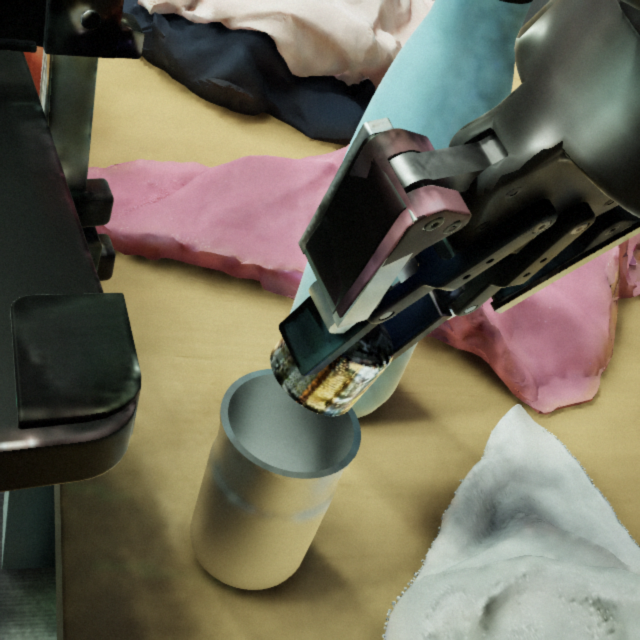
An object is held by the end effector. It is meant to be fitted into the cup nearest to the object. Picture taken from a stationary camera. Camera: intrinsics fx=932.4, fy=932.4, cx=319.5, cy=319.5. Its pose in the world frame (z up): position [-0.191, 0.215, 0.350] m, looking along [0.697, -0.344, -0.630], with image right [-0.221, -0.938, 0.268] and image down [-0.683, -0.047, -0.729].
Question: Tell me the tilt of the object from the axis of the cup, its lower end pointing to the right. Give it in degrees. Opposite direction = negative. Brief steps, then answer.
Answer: Lower end at (311, 378)
10 mm back along its center line: (325, 361)
If it were straight, that would be at (318, 360)
The difference has a component of 6.8 px to the right
At about 2.64 px/mm, that's 6.8 / 2.64 = 2.6 mm
Its rear end leans asin(2.6 / 10) = 15° that way, so its lower end points to the left
Final answer: -15
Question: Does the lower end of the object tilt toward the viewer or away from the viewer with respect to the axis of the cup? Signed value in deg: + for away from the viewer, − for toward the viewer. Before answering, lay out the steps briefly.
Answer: Lower end at (311, 378)
10 mm back along its center line: (325, 361)
If it were straight, that would be at (318, 360)
The difference has a component of 1.8 px away from the viewer
At about 1.75 px/mm, that's 1.8 / 1.75 = 1.0 mm
Its rear end leans asin(1.0 / 10) = 6° that way, so its lower end points toward the viewer
Final answer: -6
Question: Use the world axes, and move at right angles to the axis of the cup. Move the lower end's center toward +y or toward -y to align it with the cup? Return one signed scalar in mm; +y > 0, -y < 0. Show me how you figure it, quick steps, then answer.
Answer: Move to the right ≈ -1.3 mm, along [-0.46, -0.89, 0.00]
Move away from the viewer ≈ -3.0 mm, along [0.89, -0.46, 0.00]
y: -1.3 × -0.89 + -3.0 × -0.46 = 2.5 mm
Final answer: 2.5
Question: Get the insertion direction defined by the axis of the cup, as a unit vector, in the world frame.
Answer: [0.00, 0.00, -1.00]
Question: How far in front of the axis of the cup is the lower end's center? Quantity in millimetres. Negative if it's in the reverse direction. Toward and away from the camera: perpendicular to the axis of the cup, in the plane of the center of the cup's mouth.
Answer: -3.0
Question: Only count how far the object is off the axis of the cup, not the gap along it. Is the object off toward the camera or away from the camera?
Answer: away from the camera
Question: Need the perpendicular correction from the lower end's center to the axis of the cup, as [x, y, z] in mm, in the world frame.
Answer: [-2.1, 2.6, 0.0]
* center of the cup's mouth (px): (291, 421)
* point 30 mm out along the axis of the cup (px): (311, 369)
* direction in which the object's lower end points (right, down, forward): [-0.52, 0.67, 0.53]
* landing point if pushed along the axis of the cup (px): (296, 417)
